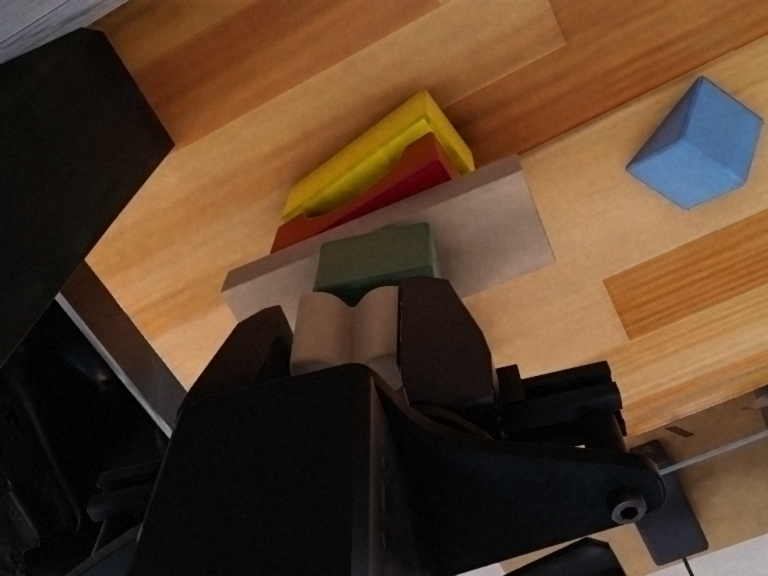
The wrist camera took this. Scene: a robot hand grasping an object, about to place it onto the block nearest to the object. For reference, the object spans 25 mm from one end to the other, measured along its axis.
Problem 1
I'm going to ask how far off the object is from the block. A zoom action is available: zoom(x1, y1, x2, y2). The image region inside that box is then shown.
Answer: zoom(220, 120, 530, 430)
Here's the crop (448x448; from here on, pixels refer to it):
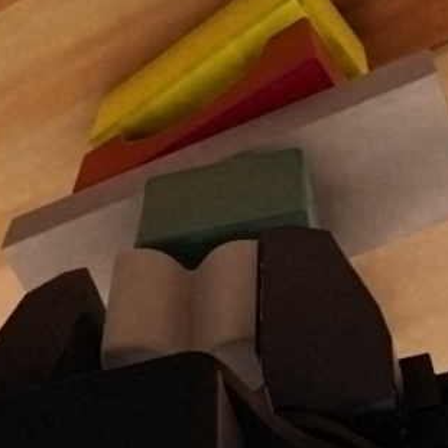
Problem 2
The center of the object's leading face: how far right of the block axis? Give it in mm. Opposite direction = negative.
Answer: -7
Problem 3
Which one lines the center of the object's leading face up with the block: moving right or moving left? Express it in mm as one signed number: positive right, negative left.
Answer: 7
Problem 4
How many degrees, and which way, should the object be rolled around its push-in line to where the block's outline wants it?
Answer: 8° counterclockwise.
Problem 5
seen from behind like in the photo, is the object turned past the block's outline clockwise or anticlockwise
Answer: clockwise
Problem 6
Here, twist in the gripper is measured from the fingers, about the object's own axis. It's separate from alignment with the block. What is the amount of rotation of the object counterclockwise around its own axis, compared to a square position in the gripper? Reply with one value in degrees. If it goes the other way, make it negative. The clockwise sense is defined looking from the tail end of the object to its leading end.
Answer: -12
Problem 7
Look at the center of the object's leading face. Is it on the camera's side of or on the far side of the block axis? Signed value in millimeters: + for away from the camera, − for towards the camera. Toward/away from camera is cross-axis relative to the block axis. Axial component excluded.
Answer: -3
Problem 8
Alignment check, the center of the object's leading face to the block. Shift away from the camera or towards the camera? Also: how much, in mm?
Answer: away, 3 mm
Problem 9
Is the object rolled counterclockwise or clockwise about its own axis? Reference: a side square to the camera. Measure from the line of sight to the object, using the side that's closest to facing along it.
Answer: counterclockwise
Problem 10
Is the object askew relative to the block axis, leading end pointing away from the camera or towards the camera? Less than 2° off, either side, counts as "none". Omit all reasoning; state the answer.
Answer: towards
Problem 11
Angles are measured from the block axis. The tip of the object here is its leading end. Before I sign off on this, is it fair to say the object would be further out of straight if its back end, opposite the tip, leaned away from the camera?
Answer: Yes
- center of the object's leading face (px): (196, 304)
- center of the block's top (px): (236, 305)
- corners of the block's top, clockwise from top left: (130, 246), (304, 214), (335, 361), (173, 390)
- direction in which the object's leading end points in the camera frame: [-0.01, -0.55, 0.84]
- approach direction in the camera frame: [0.01, -0.46, 0.89]
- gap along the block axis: 5 mm
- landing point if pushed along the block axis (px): (197, 289)
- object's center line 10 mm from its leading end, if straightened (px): (193, 337)
